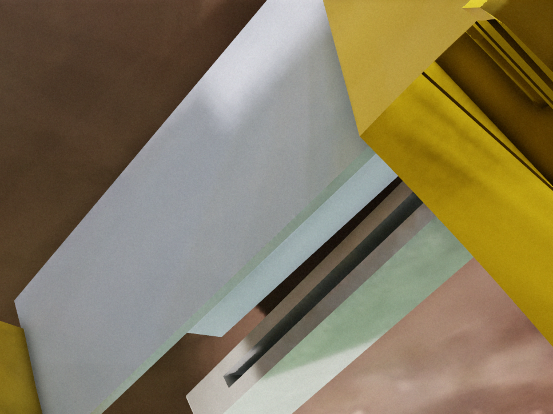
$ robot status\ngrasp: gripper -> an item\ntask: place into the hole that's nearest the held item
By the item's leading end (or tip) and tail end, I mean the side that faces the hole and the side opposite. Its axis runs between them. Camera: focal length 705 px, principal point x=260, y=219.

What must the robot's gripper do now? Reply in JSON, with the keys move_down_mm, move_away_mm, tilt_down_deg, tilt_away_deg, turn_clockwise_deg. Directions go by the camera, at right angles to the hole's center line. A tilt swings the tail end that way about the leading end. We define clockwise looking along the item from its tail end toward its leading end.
{"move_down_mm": 8.0, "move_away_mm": 2.9, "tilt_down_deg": 4, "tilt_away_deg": 0, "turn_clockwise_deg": -1}

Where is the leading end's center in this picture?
x=337, y=225

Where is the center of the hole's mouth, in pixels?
x=333, y=278

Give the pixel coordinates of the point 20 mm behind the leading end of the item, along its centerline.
x=245, y=198

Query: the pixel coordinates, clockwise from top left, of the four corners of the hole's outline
x=223, y=376, x=465, y=140, x=476, y=152, x=228, y=388

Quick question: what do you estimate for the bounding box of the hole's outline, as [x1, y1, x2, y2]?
[223, 140, 476, 388]

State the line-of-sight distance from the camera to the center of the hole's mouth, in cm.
10.9 cm

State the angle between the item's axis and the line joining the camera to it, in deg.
36.9

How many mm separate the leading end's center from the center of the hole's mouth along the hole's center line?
5 mm

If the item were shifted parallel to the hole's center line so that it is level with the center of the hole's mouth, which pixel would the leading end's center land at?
x=355, y=228
